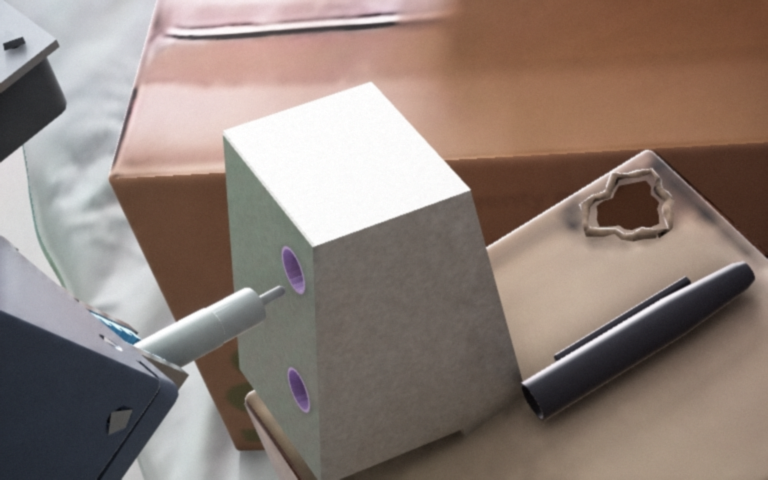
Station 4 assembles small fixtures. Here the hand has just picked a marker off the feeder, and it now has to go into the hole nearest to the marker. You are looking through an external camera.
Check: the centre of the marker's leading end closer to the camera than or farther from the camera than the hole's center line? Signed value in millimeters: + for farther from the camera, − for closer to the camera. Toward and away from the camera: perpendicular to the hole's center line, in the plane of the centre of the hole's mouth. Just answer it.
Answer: 2

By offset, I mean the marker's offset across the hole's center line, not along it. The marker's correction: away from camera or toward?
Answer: Toward the camera.

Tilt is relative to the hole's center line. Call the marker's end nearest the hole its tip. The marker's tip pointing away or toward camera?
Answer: away

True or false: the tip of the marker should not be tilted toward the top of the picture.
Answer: True

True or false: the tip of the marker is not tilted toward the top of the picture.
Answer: False
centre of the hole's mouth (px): (293, 270)
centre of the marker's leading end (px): (284, 289)
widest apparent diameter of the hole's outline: 45 px
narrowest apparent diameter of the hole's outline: 14 px
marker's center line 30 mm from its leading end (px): (184, 342)
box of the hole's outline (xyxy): [283, 248, 303, 291]
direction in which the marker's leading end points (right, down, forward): [0.72, -0.39, 0.57]
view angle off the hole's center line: 72°
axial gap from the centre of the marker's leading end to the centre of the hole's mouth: 3 mm
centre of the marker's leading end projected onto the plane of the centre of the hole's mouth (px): (295, 285)
